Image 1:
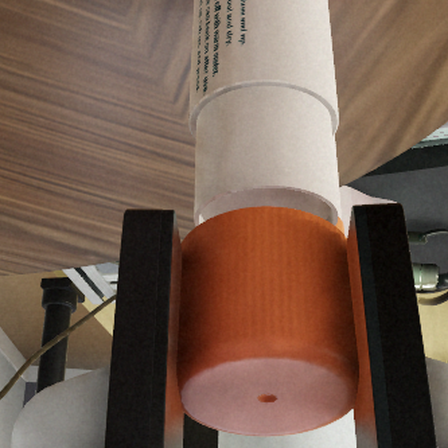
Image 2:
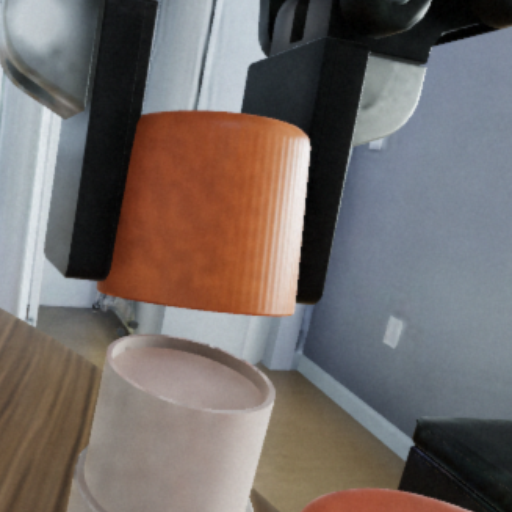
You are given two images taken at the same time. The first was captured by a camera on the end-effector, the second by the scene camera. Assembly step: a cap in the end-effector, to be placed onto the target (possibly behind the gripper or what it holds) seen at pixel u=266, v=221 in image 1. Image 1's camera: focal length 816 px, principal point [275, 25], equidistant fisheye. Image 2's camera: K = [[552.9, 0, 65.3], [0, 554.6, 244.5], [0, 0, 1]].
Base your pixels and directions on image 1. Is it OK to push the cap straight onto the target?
Not yet. Swing the cap's back end 14° farther from the camera, pivoting on its leading end. Move the cap 3.3 mm farther from the camera. Then slide it straight on.
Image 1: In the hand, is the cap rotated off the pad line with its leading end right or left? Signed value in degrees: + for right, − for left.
1
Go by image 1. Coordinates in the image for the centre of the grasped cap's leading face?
[265, 262]
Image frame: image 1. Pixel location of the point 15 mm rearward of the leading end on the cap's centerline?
[266, 343]
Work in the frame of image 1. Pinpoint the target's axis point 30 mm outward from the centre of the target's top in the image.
[270, 396]
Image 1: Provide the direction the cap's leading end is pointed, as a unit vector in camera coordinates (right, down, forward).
[-0.02, -0.58, 0.81]
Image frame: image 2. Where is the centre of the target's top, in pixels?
[189, 367]
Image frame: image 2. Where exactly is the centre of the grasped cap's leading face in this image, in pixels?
[191, 300]
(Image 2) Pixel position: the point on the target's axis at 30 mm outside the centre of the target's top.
[236, 158]
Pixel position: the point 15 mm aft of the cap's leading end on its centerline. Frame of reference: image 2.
[202, 197]
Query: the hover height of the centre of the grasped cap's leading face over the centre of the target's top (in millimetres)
9.0
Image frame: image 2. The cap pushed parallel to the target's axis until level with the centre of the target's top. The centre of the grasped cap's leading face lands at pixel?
[178, 357]
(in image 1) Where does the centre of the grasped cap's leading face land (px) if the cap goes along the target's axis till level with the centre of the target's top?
[264, 212]
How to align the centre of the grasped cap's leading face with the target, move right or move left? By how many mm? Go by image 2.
1.8 mm right
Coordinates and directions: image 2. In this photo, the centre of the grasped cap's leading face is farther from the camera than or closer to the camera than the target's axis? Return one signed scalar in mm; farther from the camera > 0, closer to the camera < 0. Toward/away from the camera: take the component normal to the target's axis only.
2.8
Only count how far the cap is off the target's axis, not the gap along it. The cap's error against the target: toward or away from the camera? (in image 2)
Away
